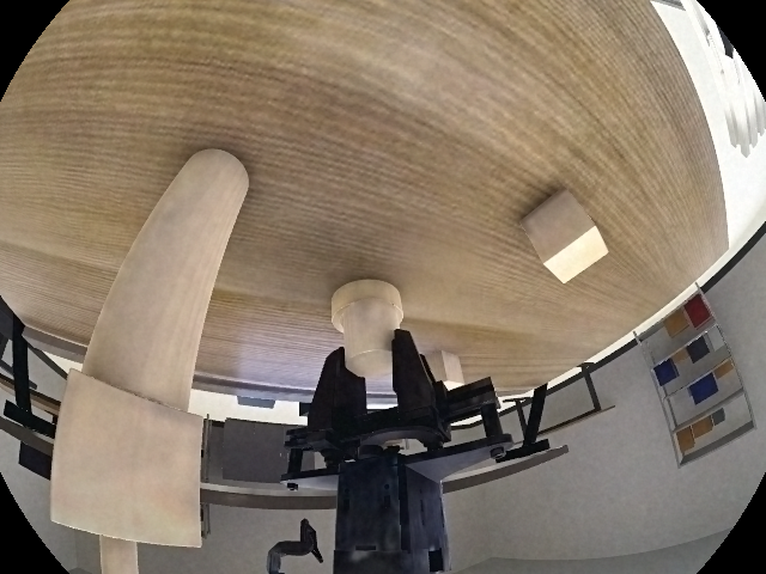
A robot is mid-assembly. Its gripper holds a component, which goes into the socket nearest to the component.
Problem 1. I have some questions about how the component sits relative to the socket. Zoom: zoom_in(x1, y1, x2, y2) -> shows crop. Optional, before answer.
zoom_in(310, 270, 460, 420)
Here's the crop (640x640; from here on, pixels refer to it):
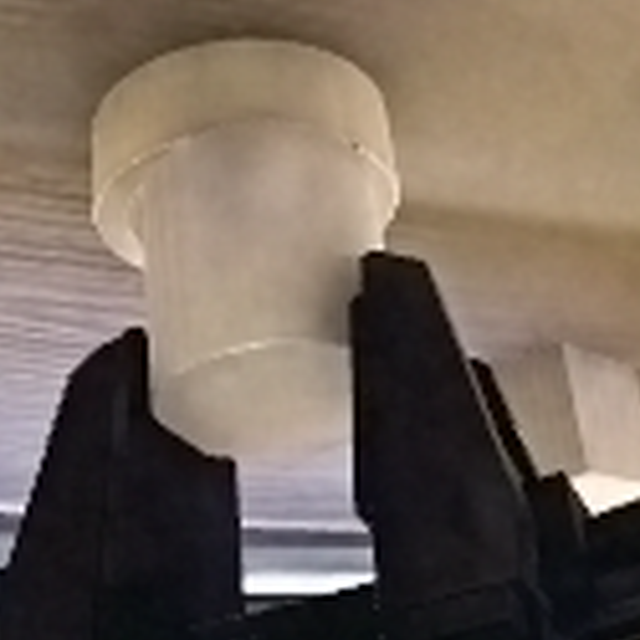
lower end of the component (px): [256, 193]
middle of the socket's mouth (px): [246, 216]
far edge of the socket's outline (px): [252, 272]
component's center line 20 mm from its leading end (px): [271, 326]
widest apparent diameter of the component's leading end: 229 px
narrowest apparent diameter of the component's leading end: 139 px
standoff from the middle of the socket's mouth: 3.2 mm
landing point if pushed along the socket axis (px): [254, 172]
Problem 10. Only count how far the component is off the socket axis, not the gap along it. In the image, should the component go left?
Yes
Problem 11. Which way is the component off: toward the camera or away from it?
Toward the camera, 11.1 mm.
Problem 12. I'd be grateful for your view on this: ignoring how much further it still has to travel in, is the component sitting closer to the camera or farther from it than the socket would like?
closer
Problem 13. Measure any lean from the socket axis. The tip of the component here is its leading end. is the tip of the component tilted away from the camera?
yes
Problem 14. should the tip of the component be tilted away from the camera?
no
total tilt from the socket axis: 5.8 deg
